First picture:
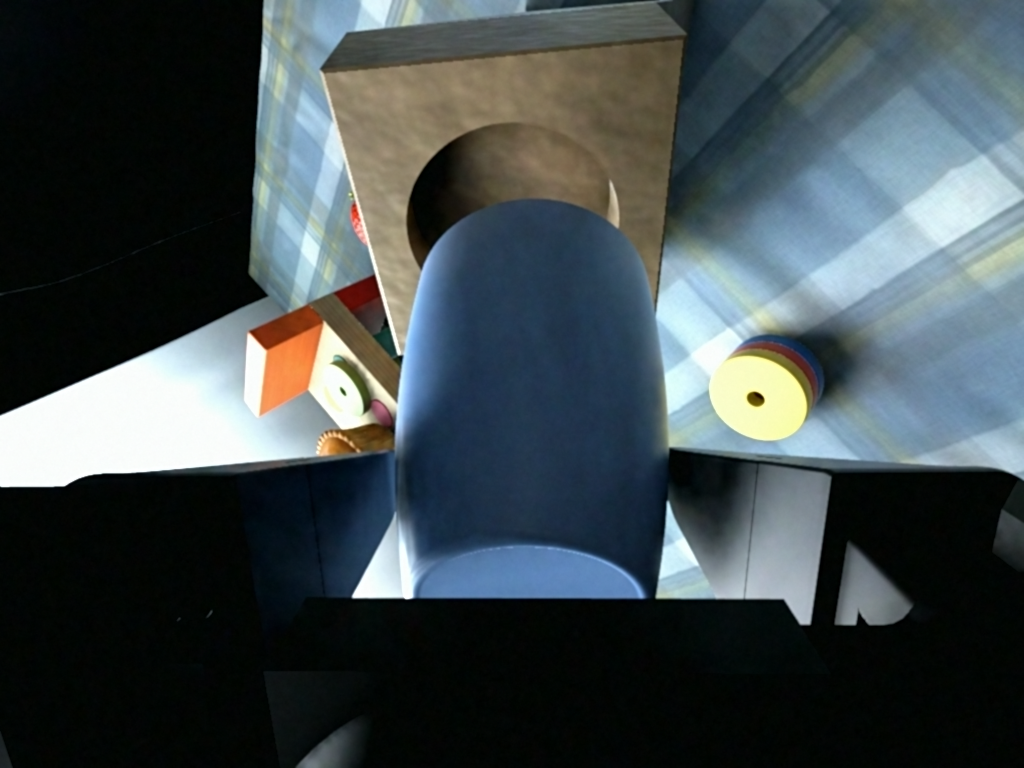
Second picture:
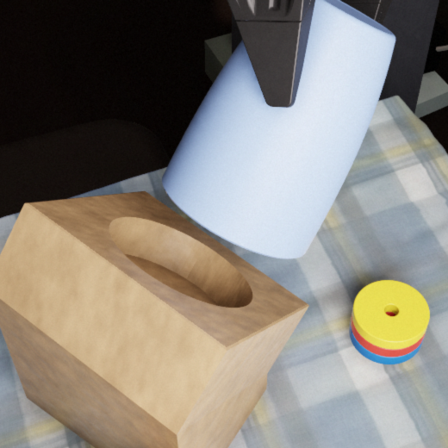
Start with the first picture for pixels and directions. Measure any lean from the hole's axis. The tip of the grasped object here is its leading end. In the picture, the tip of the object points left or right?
right
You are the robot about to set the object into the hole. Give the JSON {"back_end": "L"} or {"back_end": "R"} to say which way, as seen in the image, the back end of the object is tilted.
{"back_end": "L"}
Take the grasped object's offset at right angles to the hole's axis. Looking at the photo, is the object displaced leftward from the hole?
No
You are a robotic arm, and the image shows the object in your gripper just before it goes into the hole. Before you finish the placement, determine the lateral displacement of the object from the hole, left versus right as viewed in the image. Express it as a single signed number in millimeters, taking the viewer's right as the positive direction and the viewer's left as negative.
+5.3 mm
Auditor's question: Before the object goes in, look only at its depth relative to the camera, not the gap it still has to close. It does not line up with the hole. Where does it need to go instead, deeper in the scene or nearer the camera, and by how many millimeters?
Nearer the camera, 9.8 mm
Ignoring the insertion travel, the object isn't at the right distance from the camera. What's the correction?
Bring it closer to the camera.
